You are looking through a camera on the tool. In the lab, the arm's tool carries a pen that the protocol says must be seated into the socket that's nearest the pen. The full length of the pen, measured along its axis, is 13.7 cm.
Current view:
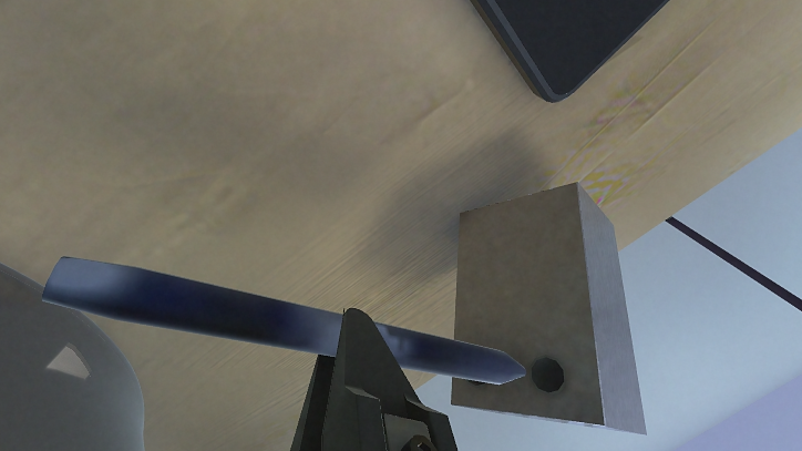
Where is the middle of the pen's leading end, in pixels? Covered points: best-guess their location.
[522, 371]
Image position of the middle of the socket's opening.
[547, 374]
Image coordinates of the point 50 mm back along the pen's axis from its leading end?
[412, 349]
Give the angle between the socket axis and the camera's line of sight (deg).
23 deg
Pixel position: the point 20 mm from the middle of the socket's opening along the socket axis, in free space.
[523, 366]
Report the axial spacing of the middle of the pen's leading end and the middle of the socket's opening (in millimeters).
16.7 mm
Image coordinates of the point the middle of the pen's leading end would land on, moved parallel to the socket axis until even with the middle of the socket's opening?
[542, 378]
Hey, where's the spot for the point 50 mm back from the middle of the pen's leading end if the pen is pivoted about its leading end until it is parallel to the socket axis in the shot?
[439, 343]
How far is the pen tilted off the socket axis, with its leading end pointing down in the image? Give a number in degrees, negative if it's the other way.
-5
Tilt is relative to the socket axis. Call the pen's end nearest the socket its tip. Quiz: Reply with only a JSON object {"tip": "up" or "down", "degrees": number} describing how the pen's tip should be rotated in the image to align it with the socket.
{"tip": "down", "degrees": 5}
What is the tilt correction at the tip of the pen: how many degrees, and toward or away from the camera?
11° away from the camera
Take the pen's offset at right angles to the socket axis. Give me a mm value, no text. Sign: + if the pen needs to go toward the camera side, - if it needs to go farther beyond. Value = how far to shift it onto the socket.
1.4
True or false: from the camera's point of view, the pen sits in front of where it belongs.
False
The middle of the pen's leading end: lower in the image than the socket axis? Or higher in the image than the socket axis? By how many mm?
lower, 1.9 mm
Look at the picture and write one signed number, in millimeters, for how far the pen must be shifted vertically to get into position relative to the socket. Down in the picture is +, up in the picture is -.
-1.9 mm
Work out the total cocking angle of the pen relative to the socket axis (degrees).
12 deg
